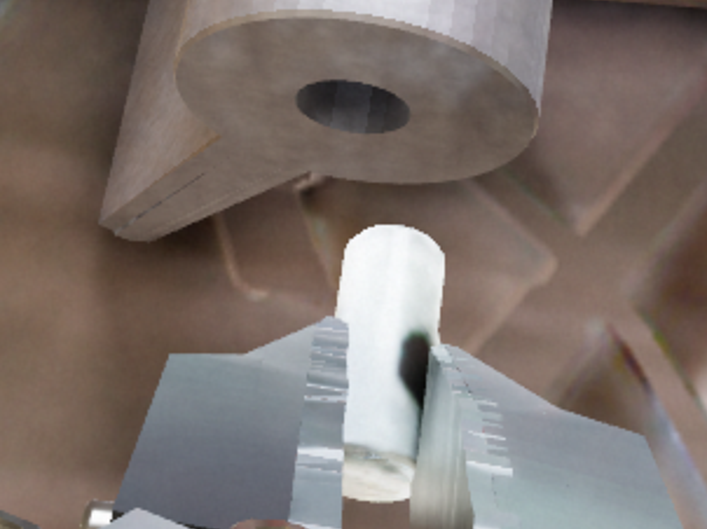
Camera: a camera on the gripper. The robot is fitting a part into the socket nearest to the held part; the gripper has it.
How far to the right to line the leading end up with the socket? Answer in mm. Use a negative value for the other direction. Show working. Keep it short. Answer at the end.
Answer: Leading end at [396, 248], socket at [352, 107]
Gap along the axis ≈ 16.3 mm
Pushed straight in, it lands at [419, 88]
Its miss has a component of 63.3 px to the right
Scale that way ≈ 10.51 px/mm
Offset = 63.3 / 10.51 = 6.0 mm
Final answer: -6.0
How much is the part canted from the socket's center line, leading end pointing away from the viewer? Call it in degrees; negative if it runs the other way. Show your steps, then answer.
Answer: If it were straight, the part would be seen about 69° from end-on
It's seen about 57° from end-on
Its tail end leans 69 - 57 = 12° toward the viewer, so its leading end points away from the viewer
Final answer: 12
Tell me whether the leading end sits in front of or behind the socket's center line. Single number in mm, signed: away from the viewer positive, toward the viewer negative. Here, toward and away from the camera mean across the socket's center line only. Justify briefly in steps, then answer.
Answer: Leading end at [396, 248], socket at [352, 107]
Gap along the axis ≈ 16.3 mm
Pushed straight in, it lands at [419, 88]
Its miss has a component of 29.6 px toward the viewer
Scale that way ≈ 4.63 px/mm
Offset = 29.6 / 4.63 = 6.4 mm
Final answer: -6.4
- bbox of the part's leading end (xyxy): [347, 220, 445, 275]
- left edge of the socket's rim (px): [294, 98]
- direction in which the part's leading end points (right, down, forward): [0.16, -0.78, 0.60]
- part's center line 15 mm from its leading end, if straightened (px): [372, 410]
